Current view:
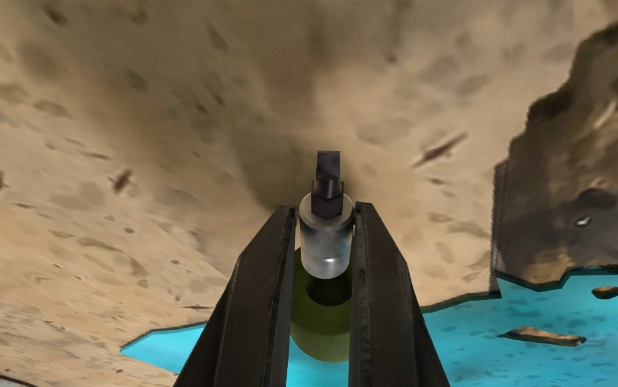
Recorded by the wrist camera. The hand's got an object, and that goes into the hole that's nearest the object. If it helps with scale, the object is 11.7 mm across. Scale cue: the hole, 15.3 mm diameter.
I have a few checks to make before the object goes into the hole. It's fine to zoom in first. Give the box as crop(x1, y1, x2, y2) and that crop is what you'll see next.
crop(210, 117, 480, 387)
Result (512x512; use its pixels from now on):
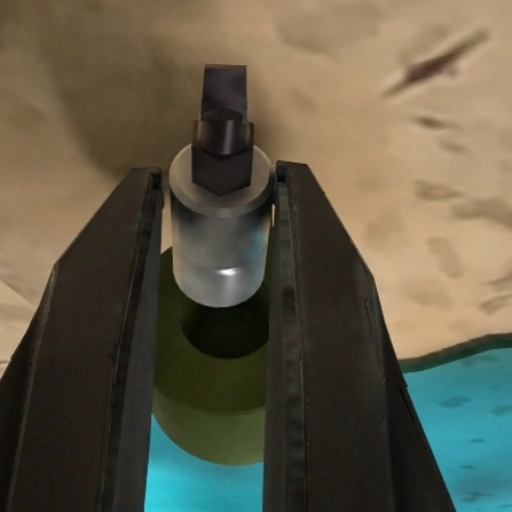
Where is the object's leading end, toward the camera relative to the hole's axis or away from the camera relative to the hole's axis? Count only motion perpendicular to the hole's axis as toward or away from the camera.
Toward
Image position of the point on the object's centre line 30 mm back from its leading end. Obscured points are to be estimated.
[224, 104]
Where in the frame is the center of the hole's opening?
[228, 312]
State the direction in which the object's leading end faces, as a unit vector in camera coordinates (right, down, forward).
[0.01, 0.67, 0.74]
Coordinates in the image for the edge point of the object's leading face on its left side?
[173, 272]
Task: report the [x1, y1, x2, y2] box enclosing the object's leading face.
[173, 232, 264, 309]
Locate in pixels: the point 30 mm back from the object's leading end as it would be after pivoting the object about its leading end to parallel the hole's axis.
[201, 110]
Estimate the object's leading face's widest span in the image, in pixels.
91 px
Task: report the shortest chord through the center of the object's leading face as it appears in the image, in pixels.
77 px
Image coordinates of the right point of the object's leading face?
[263, 266]
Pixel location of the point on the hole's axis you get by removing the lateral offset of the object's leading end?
[220, 236]
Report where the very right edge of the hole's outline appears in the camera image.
[277, 307]
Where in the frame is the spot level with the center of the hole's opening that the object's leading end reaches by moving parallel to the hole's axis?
[226, 342]
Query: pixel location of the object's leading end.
[218, 269]
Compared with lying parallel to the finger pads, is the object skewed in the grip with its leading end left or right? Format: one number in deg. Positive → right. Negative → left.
0
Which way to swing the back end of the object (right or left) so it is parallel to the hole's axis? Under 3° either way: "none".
Left
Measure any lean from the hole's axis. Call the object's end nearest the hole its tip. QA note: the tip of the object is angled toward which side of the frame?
Left
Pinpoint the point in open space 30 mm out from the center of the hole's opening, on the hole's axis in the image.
[216, 195]
